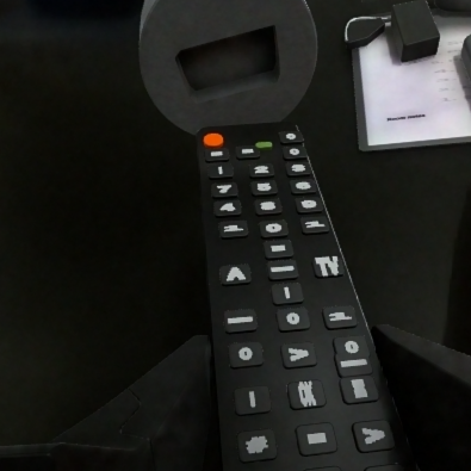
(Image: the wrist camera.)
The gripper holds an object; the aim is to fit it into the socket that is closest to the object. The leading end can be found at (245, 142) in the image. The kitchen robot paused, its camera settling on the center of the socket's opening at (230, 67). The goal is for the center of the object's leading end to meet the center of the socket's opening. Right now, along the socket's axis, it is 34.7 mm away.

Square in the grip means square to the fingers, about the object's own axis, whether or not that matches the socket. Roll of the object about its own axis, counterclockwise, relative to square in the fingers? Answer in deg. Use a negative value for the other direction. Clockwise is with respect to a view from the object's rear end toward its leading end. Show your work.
Across its leading end, its midline runs from (199, 145) to (290, 139)
Square in the fingers, that would run from (199, 147) to (290, 137)
So it's rolled about 3° clockwise
Answer: -3
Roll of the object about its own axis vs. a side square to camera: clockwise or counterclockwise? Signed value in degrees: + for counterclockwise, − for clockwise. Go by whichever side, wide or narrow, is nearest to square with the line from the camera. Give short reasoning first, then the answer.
Across its leading end, its midline runs from (199, 145) to (290, 139)
Square to the camera, that would run from (201, 152) to (290, 132)
So it's rolled about 10° clockwise
Answer: -10
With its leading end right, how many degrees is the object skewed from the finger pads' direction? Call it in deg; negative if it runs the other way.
-4
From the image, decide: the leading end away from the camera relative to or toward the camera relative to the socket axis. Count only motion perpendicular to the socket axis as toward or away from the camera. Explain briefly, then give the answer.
Leading end at (245, 142), socket at (230, 67)
Gap along the axis ≈ 34.7 mm
Pushed straight in, it lands at (235, 92)
Its miss has a component of 26.1 px away from the camera
Scale that way ≈ 2.19 px/mm
Offset = 26.1 / 2.19 = 11.9 mm
Answer: Away
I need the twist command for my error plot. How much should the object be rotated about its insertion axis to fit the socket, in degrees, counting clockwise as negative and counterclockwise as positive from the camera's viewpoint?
12°
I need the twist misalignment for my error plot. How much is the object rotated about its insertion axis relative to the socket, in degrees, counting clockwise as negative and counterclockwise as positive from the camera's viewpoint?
-12°
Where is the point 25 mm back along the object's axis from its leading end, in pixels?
(254, 186)
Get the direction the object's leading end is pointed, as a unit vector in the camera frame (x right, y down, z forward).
[-0.12, -0.82, 0.56]
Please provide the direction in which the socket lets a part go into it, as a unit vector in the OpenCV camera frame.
[-0.12, -0.82, 0.56]
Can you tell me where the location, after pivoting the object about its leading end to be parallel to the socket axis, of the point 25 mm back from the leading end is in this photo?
(254, 186)
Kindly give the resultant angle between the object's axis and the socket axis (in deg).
0
